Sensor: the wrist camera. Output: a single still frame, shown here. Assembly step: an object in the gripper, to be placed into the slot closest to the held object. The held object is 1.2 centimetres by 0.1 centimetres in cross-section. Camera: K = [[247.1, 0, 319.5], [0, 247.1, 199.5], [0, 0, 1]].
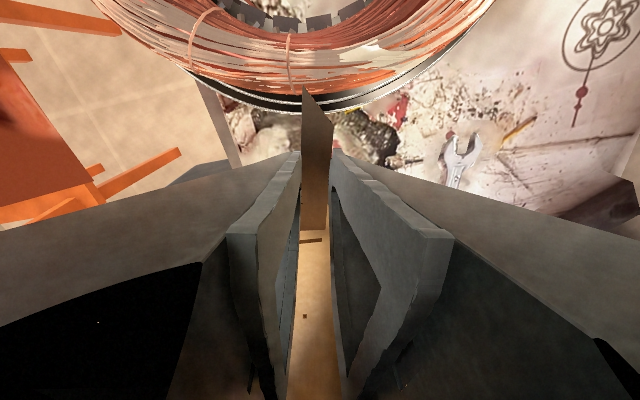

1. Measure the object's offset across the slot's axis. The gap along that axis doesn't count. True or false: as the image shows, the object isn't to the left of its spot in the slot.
True

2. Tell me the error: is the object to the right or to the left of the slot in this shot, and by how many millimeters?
To the right, 3.5 millimeters

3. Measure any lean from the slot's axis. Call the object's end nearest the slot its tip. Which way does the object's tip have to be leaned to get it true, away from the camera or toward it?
Toward

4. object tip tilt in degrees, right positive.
-10

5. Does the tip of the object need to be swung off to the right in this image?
Yes.

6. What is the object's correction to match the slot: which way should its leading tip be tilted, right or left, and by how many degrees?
Right, 10 degrees

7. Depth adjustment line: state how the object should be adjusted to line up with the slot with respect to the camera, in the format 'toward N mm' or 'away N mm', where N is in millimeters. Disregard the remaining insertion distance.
toward 2.5 mm
